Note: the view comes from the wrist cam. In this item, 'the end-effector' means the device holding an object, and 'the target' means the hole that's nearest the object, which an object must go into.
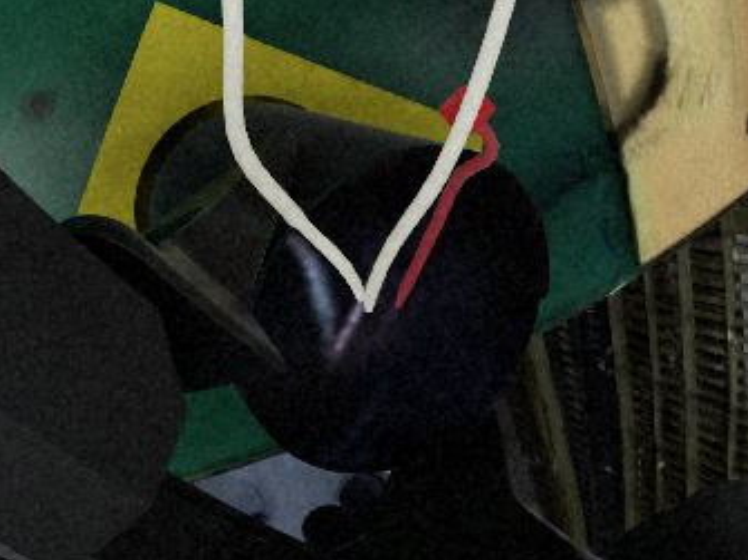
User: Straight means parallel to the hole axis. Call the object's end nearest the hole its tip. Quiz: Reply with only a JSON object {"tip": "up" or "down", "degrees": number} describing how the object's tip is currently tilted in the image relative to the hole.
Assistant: {"tip": "up", "degrees": 5.3}

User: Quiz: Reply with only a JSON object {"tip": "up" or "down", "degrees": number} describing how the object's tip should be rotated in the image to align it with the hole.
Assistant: {"tip": "down", "degrees": 5.3}

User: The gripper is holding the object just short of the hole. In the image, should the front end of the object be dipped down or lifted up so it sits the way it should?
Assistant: down

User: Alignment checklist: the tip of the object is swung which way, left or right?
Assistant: left
